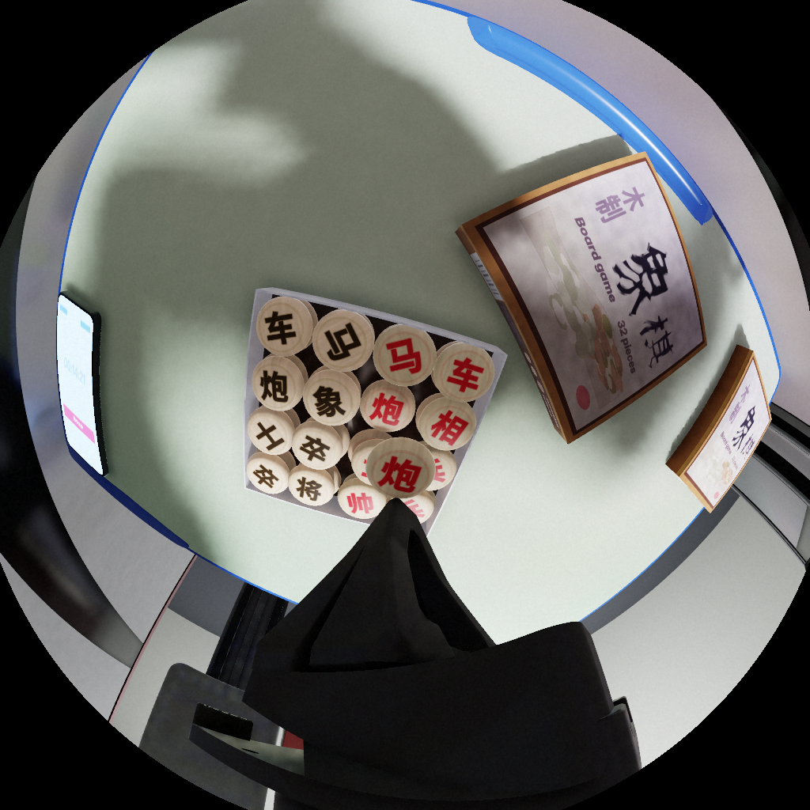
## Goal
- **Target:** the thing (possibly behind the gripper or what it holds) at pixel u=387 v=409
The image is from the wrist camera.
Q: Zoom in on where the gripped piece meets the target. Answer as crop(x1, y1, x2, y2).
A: crop(350, 360, 510, 520)
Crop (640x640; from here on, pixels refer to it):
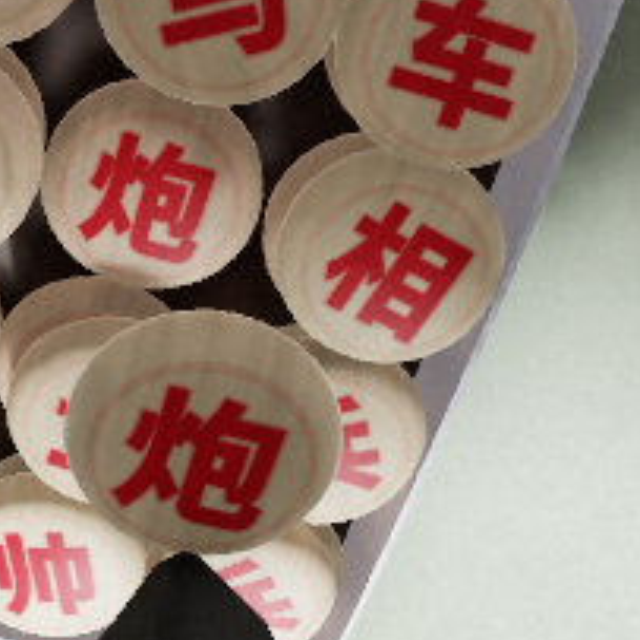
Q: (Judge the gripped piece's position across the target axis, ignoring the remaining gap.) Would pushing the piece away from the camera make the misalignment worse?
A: Yes
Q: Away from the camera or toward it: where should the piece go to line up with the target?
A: Toward it
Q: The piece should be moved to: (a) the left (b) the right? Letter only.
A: a
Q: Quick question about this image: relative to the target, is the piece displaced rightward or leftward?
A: It's displaced rightward.
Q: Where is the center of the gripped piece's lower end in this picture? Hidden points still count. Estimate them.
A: [204, 413]
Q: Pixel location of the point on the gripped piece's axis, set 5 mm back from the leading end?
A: [202, 443]
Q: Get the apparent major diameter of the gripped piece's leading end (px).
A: 253 px
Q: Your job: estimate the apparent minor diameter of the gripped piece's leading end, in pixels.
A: 209 px
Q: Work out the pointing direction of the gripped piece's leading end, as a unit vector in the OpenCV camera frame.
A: [0.02, -0.39, 0.92]
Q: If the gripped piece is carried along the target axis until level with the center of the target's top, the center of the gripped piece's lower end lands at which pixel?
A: [212, 274]
